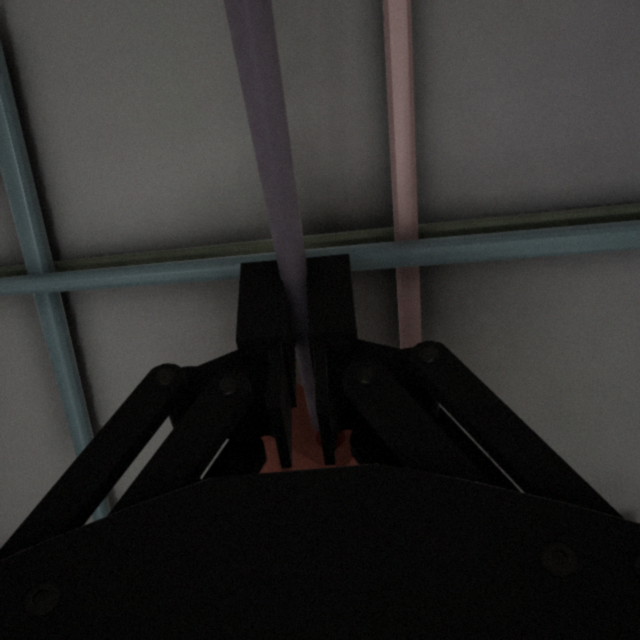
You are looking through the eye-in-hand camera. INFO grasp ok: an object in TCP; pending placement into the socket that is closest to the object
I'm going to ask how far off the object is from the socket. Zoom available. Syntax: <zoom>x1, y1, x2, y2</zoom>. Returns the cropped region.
<zoom>250, 360, 390, 500</zoom>
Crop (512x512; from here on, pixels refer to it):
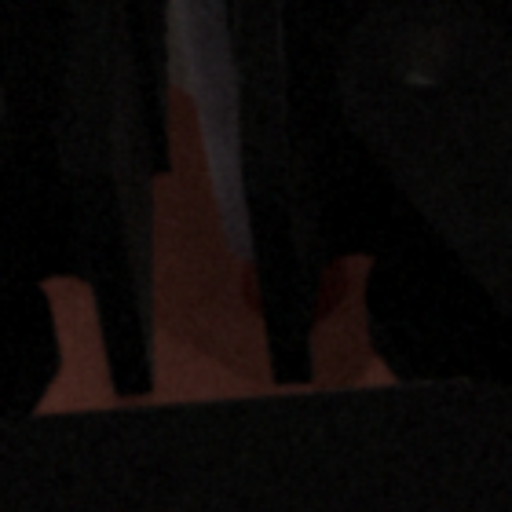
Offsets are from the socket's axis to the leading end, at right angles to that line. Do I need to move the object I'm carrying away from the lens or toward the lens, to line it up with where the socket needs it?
I need to move it toward the lens.
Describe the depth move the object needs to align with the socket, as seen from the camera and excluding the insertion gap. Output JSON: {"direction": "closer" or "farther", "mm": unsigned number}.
{"direction": "closer", "mm": 2}
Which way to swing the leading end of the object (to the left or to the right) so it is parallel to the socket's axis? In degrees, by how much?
left, 1°
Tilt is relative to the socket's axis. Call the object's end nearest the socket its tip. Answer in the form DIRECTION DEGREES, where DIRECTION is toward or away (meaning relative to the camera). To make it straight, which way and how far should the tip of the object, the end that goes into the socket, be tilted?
away 4
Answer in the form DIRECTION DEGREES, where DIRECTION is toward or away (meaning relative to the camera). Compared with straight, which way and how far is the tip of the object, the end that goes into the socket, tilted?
toward 4
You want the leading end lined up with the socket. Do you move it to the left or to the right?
right
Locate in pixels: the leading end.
(255, 245)
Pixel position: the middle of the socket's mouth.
(294, 279)
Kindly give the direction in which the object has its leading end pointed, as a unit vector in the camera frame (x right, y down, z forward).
[0.09, 0.64, 0.76]
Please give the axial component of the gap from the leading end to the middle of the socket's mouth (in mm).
2 mm
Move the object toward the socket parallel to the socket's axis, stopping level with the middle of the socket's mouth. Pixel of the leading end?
(256, 256)
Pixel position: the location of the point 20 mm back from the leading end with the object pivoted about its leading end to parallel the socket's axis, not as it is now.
(228, 73)
